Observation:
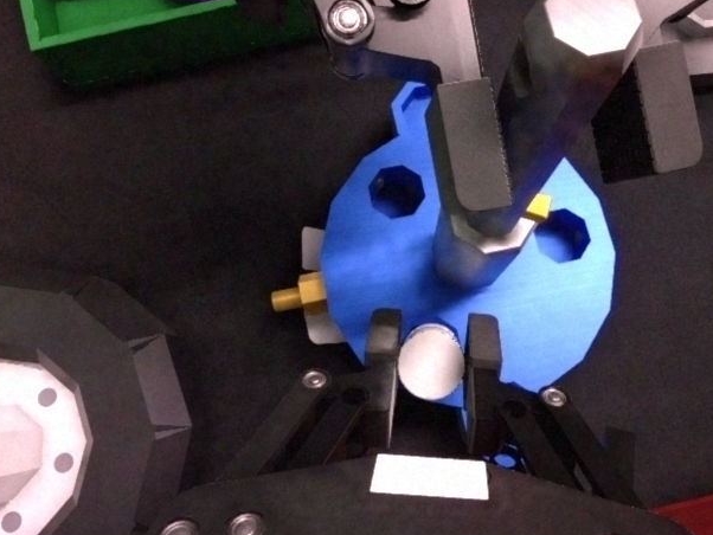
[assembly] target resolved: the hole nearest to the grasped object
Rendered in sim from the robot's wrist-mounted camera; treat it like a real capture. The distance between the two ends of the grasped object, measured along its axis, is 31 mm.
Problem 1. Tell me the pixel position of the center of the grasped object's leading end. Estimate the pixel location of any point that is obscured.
[431, 351]

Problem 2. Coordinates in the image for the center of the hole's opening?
[431, 346]

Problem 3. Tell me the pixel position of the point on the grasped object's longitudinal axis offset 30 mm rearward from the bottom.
[431, 364]

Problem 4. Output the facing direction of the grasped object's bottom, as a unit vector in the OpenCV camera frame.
[0.02, 0.08, 1.00]

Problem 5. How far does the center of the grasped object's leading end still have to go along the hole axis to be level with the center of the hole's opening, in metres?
Hard to tell when looking along the axis: probably 0.0000 to 0.0060 m. A side view would help.

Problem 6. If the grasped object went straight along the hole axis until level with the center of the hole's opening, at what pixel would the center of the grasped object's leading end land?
[431, 352]

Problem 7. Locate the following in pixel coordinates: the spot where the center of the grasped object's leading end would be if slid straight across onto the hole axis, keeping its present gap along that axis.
[431, 346]

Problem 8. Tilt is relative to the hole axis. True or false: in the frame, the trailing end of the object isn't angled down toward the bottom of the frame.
False

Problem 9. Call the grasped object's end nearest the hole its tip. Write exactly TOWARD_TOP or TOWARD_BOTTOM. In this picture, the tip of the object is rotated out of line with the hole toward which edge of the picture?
TOWARD_TOP

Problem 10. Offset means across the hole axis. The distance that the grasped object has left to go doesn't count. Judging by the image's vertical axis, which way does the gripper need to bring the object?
Up

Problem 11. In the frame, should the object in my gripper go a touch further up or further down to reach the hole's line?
up

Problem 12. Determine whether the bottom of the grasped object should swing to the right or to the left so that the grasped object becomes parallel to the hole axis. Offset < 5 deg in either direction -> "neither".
neither

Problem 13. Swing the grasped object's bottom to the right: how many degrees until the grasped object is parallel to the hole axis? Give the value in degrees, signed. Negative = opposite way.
-3

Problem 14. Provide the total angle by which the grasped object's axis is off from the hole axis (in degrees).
10 deg
